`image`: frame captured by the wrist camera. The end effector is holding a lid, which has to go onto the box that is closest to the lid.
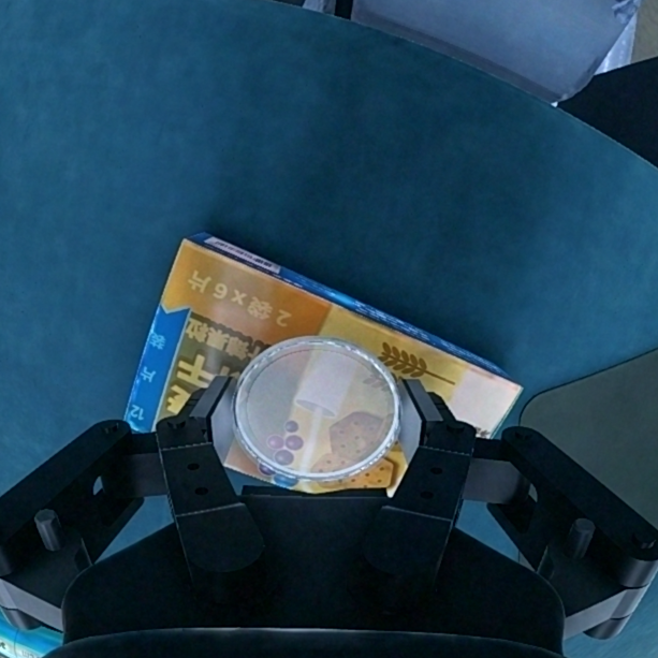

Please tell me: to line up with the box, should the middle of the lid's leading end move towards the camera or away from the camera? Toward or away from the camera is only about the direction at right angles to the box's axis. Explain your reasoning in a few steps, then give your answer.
Leading end at [316, 413], box at [320, 412]
Gap along the axis ≈ 15.4 mm
Pushed straight on, it lands at [316, 393]
Its miss has a component of 19.4 px towards the camera
Scale that way ≈ 2.2 px/mm
Offset = 19.4 / 2.2 = 8.8 mm
Answer: Away
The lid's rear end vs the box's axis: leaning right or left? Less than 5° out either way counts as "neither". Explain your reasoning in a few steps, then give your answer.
Leading end at [316, 413]
10 mm back along its center line: [316, 428]
If it were straight, that would be at [316, 427]
The difference has a component of 0.5 px left
At about 2.97 px/mm, that's 0.5 / 2.97 = 0.2 mm
Its rear end leans asin(0.2 / 10) = 1° that way, so its leading end points right
Answer: neither
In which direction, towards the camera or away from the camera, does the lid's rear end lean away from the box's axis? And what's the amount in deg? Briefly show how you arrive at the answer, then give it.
Leading end at [316, 413]
10 mm back along its center line: [316, 428]
If it were straight, that would be at [316, 427]
The difference has a component of 0.7 px away from the camera
At about 2.48 px/mm, that's 0.7 / 2.48 = 0.3 mm
Its rear end leans asin(0.3 / 10) = 2° that way, so its leading end points towards the camera
Answer: 2° away
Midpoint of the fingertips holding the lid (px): [316, 404]
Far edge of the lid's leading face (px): [318, 476]
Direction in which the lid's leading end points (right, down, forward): [-0.01, -0.32, 0.95]
